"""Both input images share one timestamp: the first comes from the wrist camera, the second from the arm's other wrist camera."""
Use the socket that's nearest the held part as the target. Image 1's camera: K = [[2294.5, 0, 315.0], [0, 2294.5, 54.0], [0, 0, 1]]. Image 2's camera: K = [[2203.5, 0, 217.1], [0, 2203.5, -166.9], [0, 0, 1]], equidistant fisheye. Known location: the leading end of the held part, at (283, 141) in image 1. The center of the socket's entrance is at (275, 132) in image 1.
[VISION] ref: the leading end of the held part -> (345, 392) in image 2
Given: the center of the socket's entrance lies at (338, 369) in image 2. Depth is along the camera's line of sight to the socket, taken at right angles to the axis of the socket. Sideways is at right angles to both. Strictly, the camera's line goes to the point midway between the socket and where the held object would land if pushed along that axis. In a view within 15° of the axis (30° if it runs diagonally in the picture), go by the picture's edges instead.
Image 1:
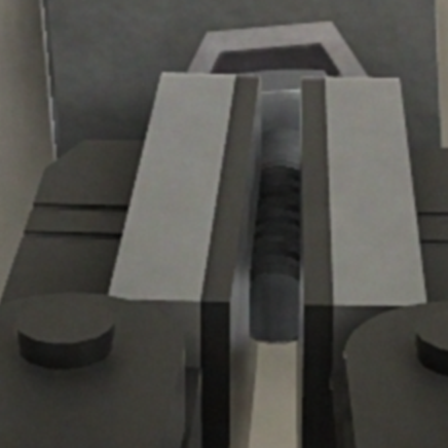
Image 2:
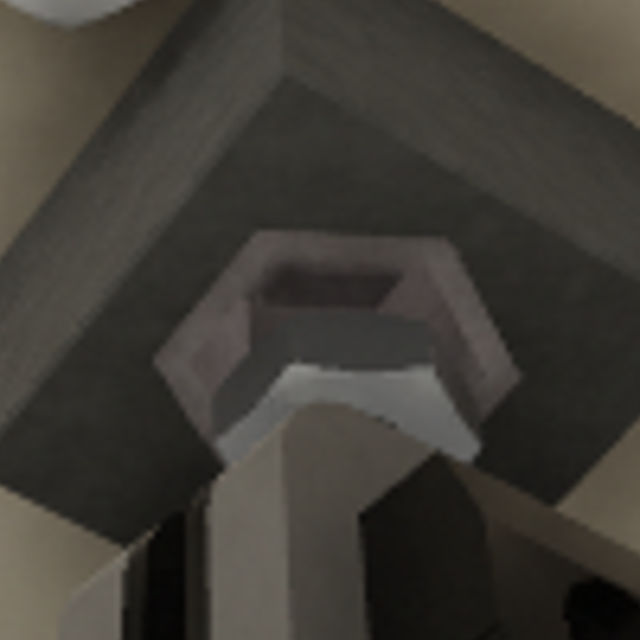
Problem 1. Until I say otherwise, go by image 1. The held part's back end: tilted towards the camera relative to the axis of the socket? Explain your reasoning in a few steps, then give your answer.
Leading end at (283, 141)
20 mm back along its center line: (277, 262)
If it were straight, that would be at (323, 228)
The difference has a component of 13.4 px away from the camera
At about 14.02 px/mm, that's 13.4 / 14.02 = 1.0 mm
Its back end leans asin(1.0 / 20) = 3° that way, so its leading end points towards the camera
Final answer: No
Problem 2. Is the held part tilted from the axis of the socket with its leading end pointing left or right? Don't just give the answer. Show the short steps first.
Leading end at (283, 141)
20 mm back along its center line: (277, 262)
If it were straight, that would be at (323, 228)
The difference has a component of 55.7 px left
At about 15.01 px/mm, that's 55.7 / 15.01 = 3.7 mm
Its back end leans asin(3.7 / 20) = 11° that way, so its leading end points right
Final answer: Right
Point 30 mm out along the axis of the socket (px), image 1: (337, 268)
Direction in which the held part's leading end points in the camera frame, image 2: [-0.02, -0.54, 0.84]
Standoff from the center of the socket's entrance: 2.3 mm
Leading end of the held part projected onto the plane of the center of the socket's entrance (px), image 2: (342, 366)
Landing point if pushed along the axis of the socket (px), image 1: (279, 132)
